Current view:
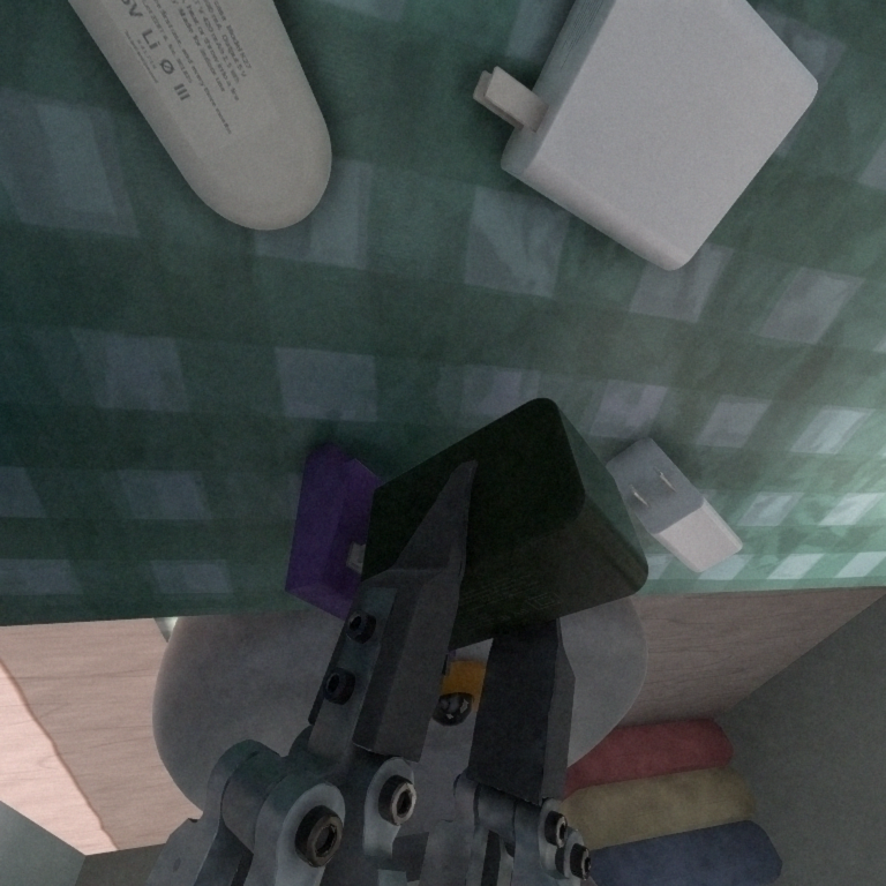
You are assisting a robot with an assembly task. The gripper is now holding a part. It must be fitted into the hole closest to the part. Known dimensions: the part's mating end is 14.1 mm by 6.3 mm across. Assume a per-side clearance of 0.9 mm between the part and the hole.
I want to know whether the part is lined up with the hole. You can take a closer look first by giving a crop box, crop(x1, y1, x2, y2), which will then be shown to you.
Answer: crop(270, 430, 510, 670)
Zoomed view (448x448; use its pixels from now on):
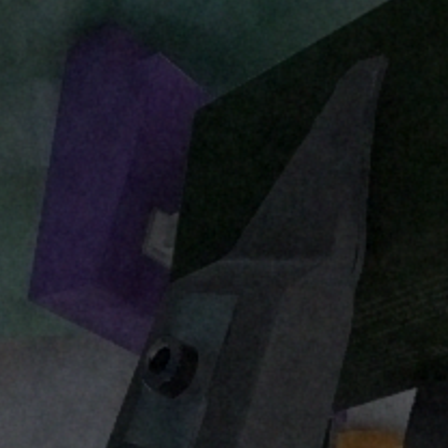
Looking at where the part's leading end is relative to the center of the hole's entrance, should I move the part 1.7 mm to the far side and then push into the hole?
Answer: No. Tilt the part's tail end 8 degrees toward the bottom of the picture, pivoting on its leading end. Then make that move, and guide it straight in.
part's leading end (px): [192, 248]
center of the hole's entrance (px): [181, 249]
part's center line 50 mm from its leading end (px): [424, 139]
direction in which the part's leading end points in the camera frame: [-0.78, 0.45, 0.43]
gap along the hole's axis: 4.3 mm
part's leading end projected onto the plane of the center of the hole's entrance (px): [175, 252]
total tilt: 8 degrees
